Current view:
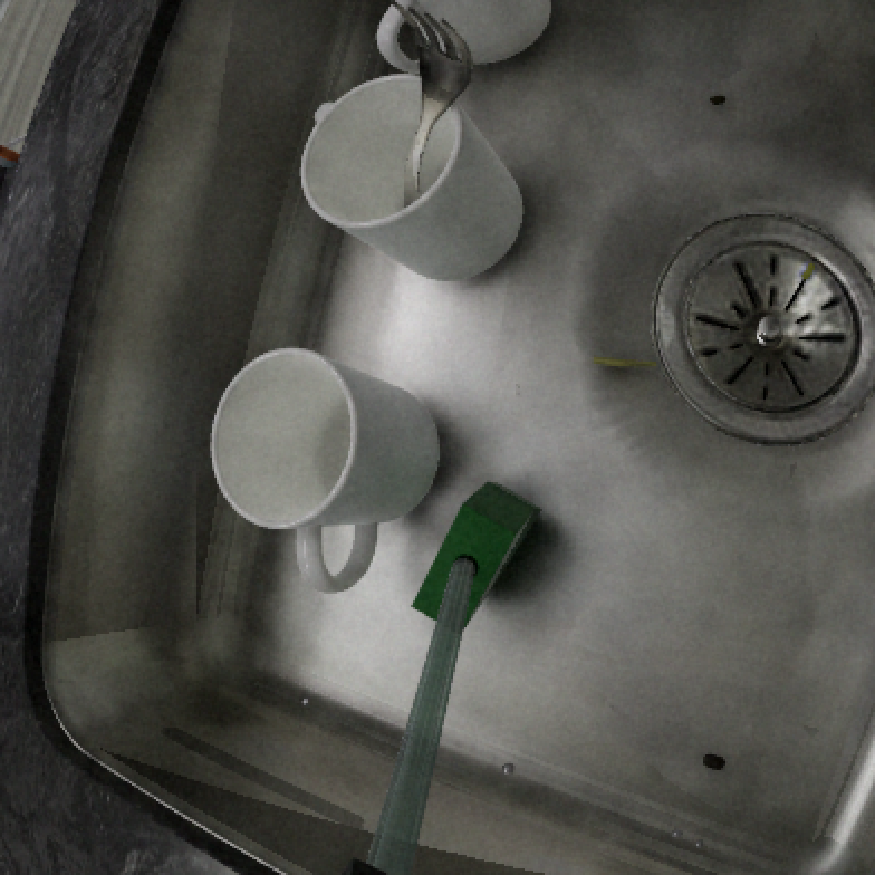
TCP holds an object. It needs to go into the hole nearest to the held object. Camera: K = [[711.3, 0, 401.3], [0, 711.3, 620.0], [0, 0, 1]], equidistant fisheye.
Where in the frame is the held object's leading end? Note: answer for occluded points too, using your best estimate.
[463, 569]
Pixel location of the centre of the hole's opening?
[465, 567]
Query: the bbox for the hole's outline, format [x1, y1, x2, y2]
[453, 554, 478, 579]
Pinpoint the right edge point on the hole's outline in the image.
[478, 568]
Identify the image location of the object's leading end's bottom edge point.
[462, 580]
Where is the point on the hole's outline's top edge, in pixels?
[466, 554]
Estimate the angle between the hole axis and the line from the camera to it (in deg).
25.0°
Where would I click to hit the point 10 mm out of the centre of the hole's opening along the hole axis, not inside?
[459, 575]
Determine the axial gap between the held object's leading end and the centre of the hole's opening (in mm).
2.7 mm
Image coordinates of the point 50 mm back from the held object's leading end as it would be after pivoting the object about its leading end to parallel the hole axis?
[425, 615]
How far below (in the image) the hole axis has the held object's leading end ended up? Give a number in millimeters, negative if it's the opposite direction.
0.1
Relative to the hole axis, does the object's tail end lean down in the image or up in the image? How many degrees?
down, 1.5°
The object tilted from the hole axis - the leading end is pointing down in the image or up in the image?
up
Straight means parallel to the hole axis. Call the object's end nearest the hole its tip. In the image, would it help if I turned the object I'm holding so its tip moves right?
Yes
